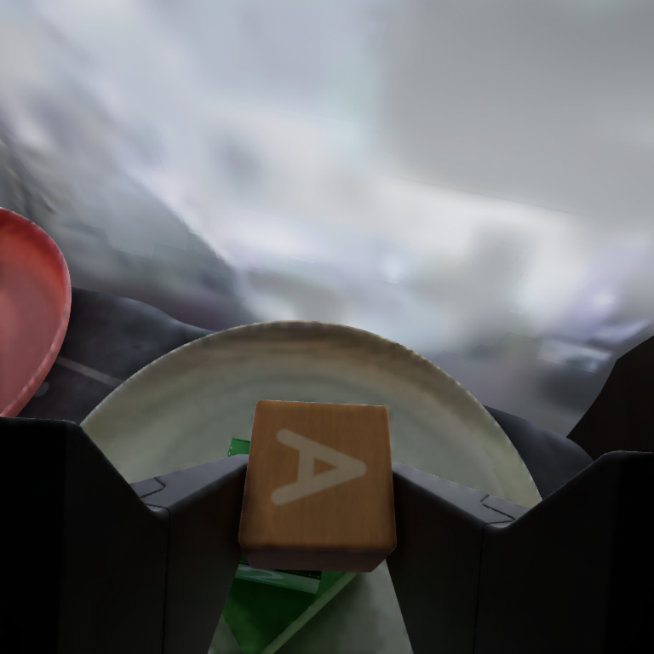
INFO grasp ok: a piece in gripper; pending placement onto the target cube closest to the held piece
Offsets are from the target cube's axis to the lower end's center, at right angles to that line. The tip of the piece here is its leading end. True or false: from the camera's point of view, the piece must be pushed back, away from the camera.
True

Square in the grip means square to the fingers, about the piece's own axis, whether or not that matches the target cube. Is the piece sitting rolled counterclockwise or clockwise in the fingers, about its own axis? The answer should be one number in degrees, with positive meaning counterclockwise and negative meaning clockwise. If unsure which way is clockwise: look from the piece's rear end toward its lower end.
0.5

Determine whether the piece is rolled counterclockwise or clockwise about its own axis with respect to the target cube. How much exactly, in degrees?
Counterclockwise, 8.1 deg

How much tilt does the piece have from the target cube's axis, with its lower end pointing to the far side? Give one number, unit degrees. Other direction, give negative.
1.1

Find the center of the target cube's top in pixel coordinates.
(272, 502)

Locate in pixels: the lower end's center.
(314, 505)

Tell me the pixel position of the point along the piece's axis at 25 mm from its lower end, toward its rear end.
(319, 473)

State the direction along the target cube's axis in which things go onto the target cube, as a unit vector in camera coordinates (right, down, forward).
[-0.06, 0.61, 0.79]

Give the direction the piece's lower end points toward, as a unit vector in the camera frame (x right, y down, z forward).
[-0.07, 0.59, 0.81]

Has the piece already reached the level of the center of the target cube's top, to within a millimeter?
No

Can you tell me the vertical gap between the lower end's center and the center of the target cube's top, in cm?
0.53 cm

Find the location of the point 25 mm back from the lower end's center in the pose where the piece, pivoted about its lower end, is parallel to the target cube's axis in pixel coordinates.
(319, 471)

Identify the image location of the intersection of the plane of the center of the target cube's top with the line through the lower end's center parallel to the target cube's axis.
(313, 511)
